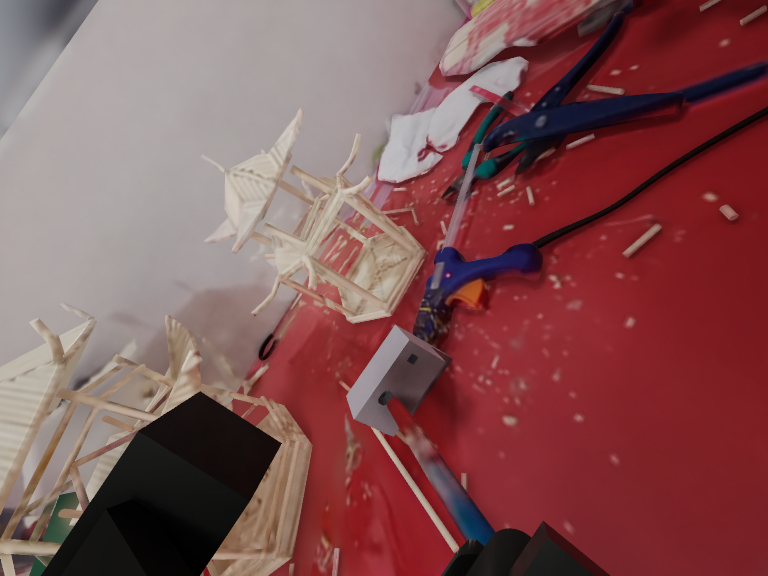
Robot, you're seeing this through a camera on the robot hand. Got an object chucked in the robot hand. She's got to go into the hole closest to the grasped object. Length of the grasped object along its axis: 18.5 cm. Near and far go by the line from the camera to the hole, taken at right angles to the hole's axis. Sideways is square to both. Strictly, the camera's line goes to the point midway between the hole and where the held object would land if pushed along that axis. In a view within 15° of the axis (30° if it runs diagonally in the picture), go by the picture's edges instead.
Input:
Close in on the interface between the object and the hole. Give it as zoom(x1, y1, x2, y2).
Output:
zoom(340, 370, 440, 470)
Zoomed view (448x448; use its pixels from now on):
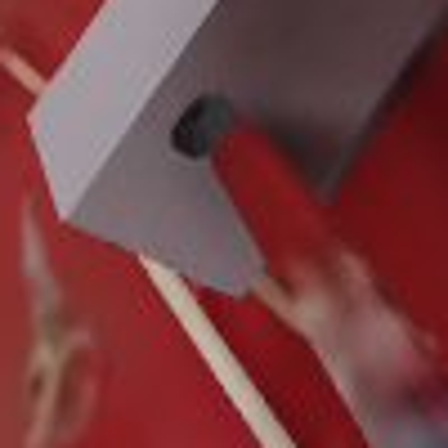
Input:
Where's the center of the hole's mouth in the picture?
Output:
(204, 125)
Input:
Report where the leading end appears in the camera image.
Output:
(237, 149)
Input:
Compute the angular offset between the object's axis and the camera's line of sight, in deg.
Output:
42°
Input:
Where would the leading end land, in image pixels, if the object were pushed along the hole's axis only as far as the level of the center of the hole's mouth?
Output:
(229, 134)
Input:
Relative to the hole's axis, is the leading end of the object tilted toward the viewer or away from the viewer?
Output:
Toward
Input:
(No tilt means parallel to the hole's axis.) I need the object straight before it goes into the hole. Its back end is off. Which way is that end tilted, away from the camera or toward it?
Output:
Away from the camera.
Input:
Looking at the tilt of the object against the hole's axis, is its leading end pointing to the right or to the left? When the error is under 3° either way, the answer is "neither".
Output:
Left
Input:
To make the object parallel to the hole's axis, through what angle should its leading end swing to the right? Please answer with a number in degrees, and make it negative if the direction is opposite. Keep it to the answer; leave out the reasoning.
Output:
4
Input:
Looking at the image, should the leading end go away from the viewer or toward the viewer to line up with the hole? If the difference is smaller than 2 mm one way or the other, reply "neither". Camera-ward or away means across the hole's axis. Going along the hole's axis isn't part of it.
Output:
Toward
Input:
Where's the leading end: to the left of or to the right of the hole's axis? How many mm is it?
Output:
Right, 2.8 mm
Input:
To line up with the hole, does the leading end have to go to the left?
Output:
Yes
